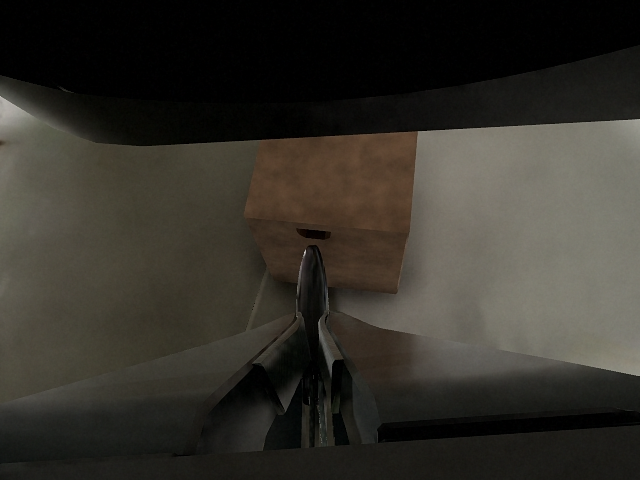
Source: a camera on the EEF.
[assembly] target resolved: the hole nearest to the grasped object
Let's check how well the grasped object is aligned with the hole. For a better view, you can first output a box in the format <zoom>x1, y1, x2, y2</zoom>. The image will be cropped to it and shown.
<zoom>190, 170, 400, 380</zoom>
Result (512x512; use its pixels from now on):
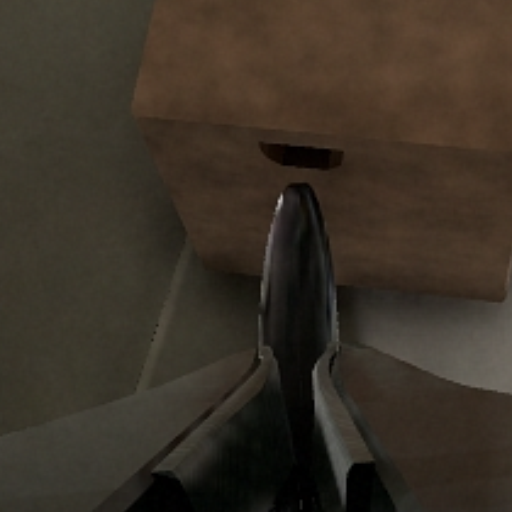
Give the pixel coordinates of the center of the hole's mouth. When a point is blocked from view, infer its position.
(302, 157)
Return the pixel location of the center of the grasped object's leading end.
(299, 193)
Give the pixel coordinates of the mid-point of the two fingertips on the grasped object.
(298, 416)
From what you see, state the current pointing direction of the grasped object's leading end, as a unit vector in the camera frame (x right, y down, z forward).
[-0.01, -0.79, 0.61]
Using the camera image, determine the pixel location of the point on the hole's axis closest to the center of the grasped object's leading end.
(298, 181)
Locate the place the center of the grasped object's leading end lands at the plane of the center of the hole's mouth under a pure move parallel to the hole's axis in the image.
(303, 169)
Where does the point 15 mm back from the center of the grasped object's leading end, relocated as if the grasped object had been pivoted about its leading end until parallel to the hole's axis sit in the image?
(277, 334)
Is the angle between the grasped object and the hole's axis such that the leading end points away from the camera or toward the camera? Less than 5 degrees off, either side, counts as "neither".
Away
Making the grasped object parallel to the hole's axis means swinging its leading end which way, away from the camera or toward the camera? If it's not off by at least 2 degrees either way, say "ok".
Toward
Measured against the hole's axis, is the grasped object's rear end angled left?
No
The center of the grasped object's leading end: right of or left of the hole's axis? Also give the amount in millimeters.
0 mm
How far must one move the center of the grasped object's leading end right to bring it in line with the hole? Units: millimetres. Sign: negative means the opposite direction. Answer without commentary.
0
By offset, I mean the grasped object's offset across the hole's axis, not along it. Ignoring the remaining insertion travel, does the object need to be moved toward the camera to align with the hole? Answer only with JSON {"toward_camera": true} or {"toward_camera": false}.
{"toward_camera": true}
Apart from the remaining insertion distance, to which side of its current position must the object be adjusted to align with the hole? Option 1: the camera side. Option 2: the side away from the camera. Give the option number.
1
